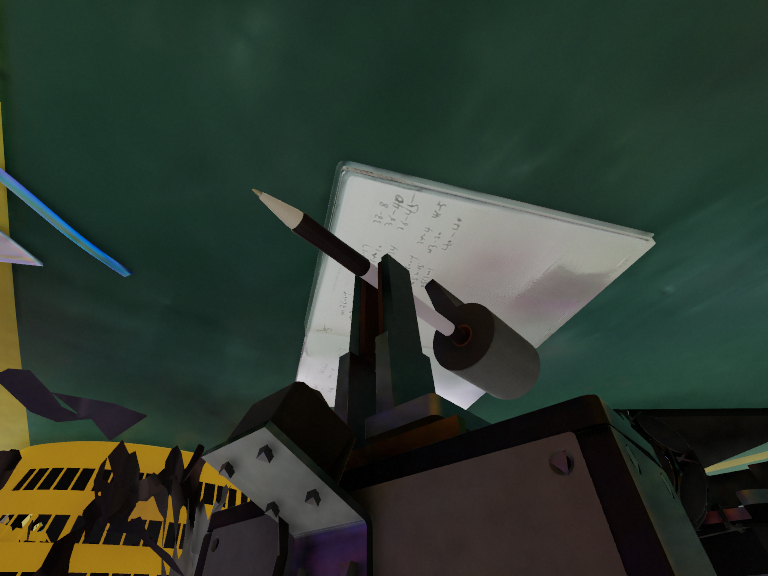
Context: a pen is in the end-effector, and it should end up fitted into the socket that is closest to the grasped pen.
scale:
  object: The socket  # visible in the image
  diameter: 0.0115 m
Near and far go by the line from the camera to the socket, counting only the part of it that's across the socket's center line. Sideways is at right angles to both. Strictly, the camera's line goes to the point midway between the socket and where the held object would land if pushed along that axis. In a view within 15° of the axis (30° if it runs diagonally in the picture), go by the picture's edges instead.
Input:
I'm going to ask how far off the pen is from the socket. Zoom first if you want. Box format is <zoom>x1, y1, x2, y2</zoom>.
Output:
<zoom>390, 290, 490, 390</zoom>
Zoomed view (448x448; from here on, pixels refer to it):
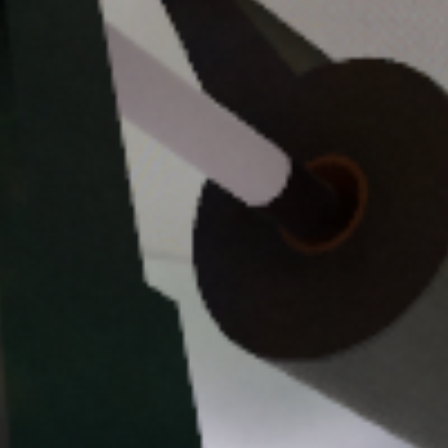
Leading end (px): [315, 213]
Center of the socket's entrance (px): [321, 203]
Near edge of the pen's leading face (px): [335, 227]
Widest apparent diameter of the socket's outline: 89 px
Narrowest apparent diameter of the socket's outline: 67 px
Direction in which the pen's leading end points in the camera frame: [0.67, 0.47, 0.58]
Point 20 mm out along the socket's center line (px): [228, 140]

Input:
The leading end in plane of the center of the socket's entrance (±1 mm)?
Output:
Yes
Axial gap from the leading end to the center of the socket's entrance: 0.02 cm
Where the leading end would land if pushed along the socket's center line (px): [315, 214]
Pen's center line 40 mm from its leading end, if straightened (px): [118, 80]

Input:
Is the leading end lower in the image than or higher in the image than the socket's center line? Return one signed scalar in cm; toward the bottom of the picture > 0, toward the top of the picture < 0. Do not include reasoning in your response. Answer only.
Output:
+0.15

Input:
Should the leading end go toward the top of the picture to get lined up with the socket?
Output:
Yes

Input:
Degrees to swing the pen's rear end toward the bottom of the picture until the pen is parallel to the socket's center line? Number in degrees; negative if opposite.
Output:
+1

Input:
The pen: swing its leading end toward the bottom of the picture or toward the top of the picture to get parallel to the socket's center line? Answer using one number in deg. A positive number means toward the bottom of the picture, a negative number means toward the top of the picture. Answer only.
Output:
-1
